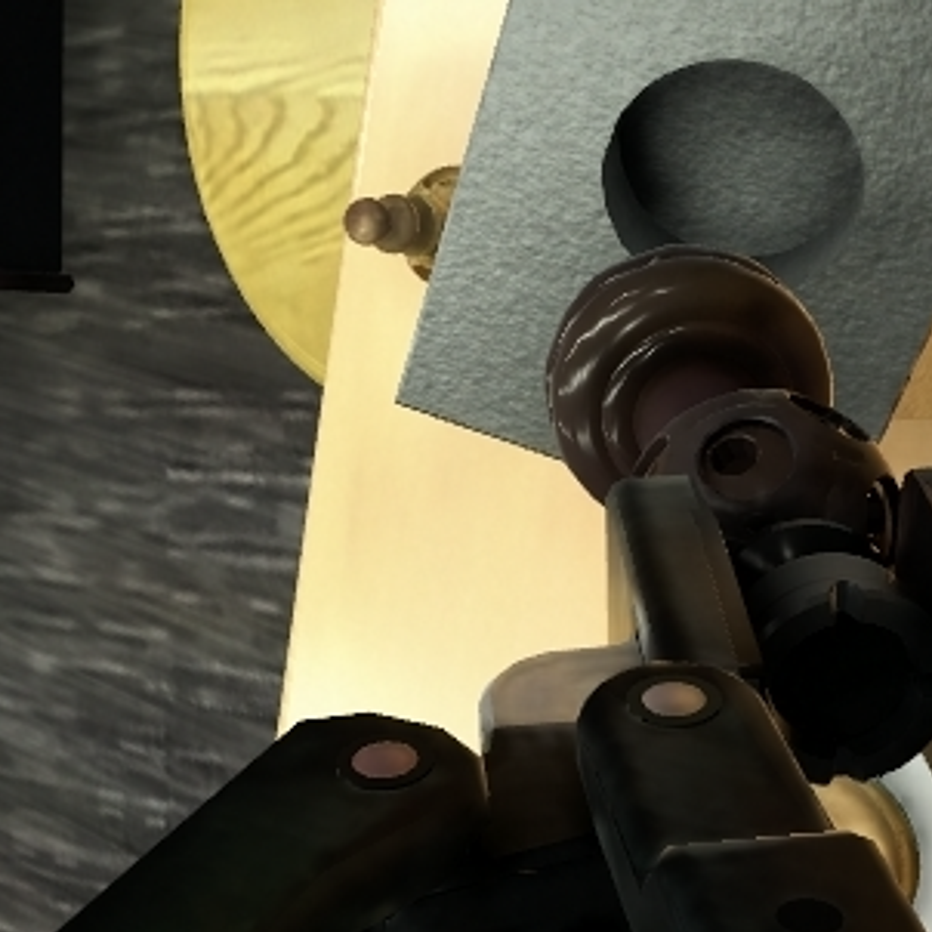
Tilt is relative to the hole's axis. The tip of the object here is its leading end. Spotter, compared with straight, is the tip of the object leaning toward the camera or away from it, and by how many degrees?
Away from the camera, 14°
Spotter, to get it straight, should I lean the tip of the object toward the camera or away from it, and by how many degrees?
Toward the camera, 14°
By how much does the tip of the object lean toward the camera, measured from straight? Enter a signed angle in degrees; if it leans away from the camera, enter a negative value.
-14°
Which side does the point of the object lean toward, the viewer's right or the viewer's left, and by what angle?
The viewer's left, 14°
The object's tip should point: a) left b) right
b
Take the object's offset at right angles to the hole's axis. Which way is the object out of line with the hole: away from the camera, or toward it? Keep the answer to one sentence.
It is out of line away from the camera.
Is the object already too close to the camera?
No
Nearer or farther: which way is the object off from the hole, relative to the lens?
Farther
